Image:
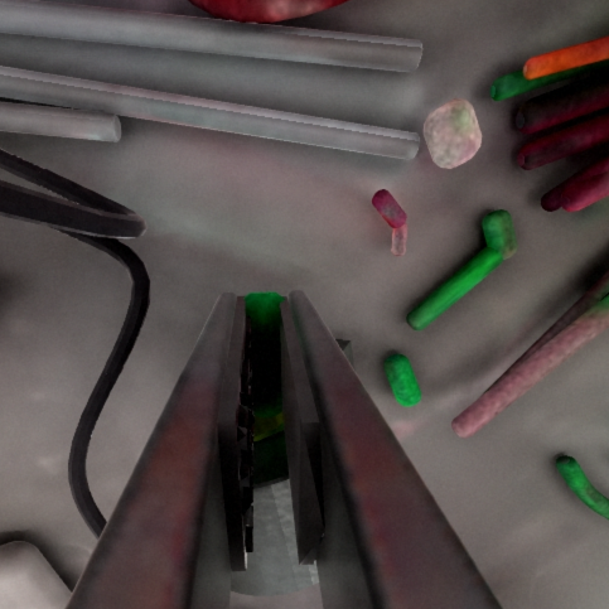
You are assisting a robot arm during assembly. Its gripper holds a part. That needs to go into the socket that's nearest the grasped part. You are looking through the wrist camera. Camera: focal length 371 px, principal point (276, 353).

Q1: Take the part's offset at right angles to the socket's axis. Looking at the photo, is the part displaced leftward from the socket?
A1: No

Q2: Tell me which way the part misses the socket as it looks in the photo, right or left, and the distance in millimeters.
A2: Right, 3 millimeters

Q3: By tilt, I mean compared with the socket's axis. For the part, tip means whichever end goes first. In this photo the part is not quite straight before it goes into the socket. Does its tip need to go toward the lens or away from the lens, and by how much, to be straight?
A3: Away from the lens, 6.9°

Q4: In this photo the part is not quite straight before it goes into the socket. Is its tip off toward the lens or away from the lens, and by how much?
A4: Toward the lens, 6.9°

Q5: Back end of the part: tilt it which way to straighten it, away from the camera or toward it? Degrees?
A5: Toward the camera, 6.9°

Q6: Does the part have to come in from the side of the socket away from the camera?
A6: No

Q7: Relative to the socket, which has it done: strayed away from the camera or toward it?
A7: toward

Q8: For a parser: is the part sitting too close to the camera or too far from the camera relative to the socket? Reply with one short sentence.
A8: It is too close to the camera.

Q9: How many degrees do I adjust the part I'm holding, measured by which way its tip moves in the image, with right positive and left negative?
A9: 11.4°
